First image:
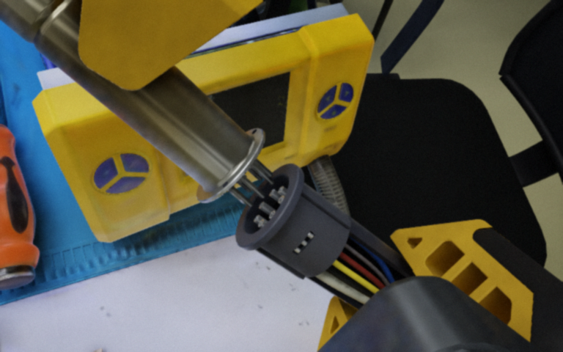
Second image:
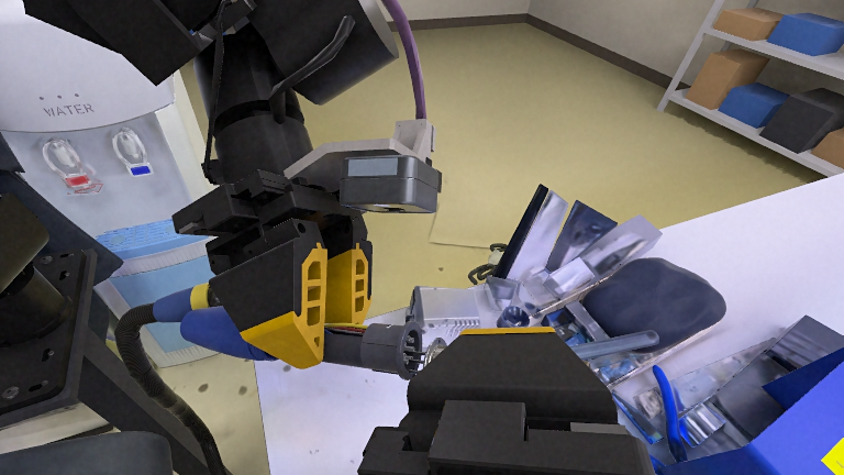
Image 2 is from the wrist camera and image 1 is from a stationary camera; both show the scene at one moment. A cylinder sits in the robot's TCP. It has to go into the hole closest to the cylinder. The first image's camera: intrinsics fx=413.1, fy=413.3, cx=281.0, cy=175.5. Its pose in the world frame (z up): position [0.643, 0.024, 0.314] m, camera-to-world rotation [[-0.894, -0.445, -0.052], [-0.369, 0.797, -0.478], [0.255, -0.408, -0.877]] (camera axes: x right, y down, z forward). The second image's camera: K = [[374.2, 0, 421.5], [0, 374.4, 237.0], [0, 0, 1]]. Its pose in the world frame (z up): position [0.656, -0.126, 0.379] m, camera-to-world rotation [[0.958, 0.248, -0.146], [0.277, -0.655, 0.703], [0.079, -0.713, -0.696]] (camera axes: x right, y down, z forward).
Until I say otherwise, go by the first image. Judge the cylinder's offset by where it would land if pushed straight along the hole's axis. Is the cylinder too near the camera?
No
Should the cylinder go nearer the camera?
Yes
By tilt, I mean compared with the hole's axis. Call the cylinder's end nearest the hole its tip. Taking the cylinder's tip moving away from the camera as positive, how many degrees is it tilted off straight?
4°
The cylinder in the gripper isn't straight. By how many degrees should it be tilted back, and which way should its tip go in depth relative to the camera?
4°, tip toward the camera
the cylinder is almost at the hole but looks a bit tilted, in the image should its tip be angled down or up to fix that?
its tip should be angled up.
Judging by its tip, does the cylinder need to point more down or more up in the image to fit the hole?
up
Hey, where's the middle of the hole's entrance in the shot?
(265, 203)
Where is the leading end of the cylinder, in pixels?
(260, 190)
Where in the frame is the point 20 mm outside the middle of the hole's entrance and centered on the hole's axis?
(211, 166)
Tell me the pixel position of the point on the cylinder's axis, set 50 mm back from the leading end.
(131, 77)
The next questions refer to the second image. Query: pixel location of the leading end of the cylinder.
(414, 363)
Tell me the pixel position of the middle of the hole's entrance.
(412, 350)
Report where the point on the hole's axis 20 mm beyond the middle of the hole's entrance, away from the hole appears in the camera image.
(448, 354)
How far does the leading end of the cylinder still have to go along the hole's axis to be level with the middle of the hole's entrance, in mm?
1 mm
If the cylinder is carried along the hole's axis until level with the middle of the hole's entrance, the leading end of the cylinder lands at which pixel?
(411, 363)
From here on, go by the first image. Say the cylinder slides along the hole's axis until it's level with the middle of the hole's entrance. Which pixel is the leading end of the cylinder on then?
(263, 193)
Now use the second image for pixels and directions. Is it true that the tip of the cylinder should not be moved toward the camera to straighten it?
No
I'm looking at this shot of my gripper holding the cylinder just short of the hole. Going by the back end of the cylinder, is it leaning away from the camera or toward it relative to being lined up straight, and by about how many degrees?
Toward the camera, 7°
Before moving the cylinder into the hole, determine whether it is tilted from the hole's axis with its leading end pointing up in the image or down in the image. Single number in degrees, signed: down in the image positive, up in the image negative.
0
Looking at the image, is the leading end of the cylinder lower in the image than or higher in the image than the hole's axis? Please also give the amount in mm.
lower, 7 mm
